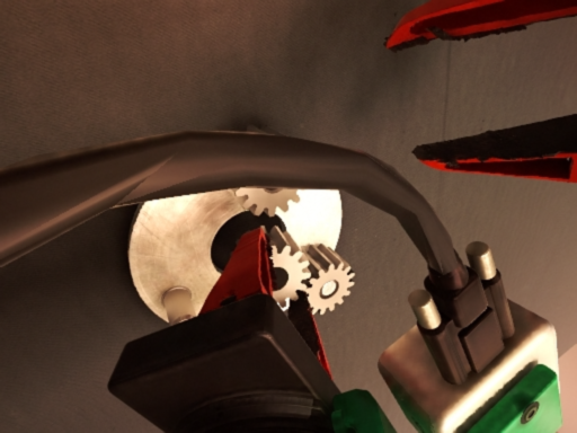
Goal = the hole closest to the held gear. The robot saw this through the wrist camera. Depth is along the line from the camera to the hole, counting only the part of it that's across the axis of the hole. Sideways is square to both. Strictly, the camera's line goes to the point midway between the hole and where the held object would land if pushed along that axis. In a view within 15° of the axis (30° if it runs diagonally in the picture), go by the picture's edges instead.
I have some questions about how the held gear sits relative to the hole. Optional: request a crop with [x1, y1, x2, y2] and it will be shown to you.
[170, 160, 310, 300]
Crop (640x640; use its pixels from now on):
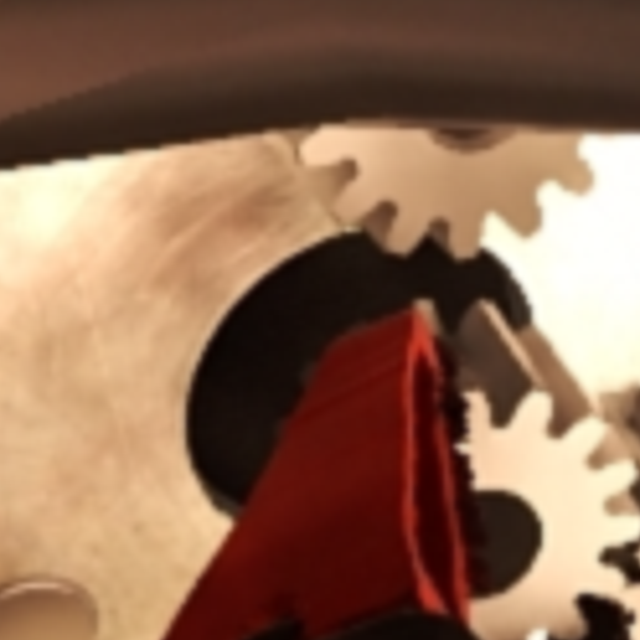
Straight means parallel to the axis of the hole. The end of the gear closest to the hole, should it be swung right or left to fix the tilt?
It should be swung left.
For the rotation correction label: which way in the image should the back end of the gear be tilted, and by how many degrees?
Right, 6°
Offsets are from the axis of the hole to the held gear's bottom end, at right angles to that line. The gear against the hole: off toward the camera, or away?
away
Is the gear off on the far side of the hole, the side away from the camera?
Yes
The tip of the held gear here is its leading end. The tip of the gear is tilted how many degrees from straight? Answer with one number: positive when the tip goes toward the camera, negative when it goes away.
-9°
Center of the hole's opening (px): [370, 394]
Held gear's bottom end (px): [430, 441]
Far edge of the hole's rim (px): [452, 503]
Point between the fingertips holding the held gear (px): [456, 501]
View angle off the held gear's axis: 32°
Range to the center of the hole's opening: 20.4 cm
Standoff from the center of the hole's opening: 9.5 mm
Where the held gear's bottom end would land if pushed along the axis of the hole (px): [403, 406]
